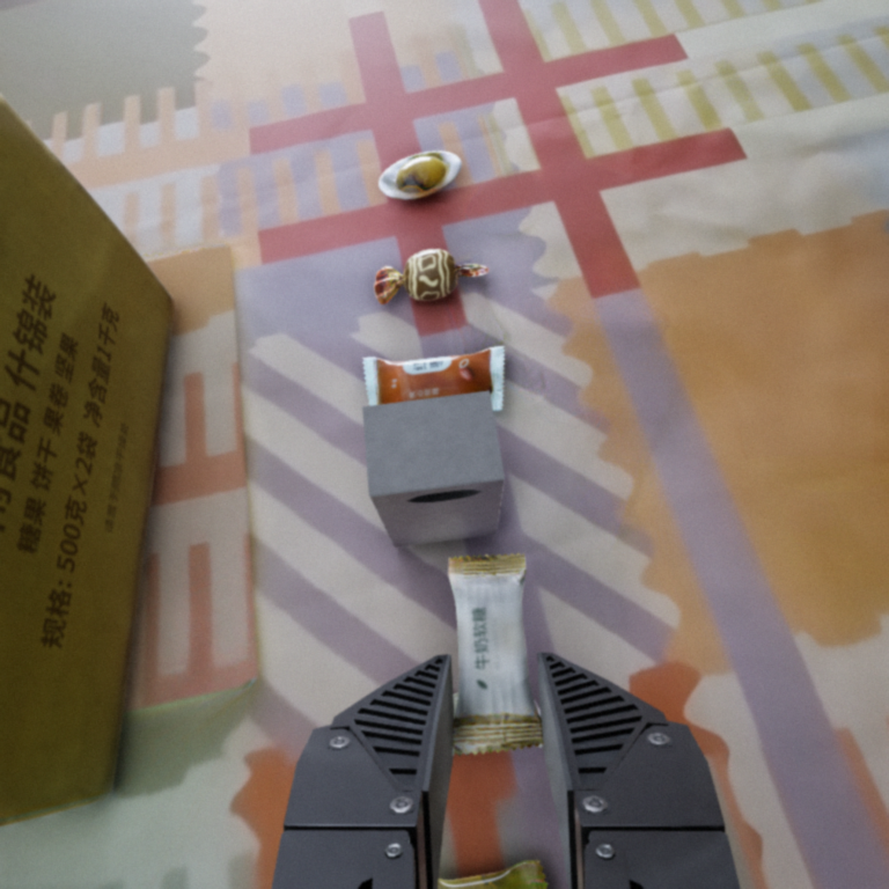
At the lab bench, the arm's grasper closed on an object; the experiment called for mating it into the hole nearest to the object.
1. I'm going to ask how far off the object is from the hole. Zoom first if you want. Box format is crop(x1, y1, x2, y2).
crop(210, 340, 660, 790)
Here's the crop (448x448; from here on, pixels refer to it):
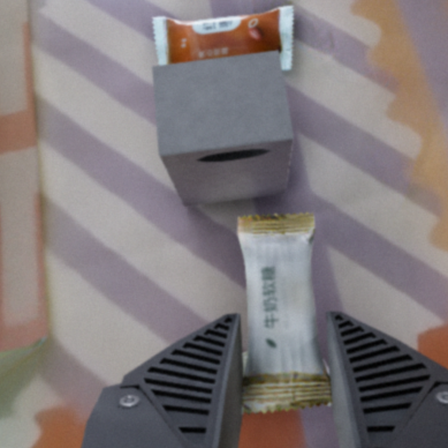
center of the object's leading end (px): [275, 213]
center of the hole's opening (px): [234, 155]
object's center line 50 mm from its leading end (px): [286, 380]
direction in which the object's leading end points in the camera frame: [-0.03, -0.88, 0.47]
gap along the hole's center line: 19.3 mm
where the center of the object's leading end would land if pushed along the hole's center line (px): [267, 158]
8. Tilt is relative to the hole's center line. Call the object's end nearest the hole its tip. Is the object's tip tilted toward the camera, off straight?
No.
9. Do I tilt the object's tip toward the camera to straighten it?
Yes.
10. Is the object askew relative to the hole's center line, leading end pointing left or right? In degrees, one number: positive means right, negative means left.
5
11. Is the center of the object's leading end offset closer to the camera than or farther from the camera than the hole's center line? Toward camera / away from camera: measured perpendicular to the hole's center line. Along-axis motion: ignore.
farther
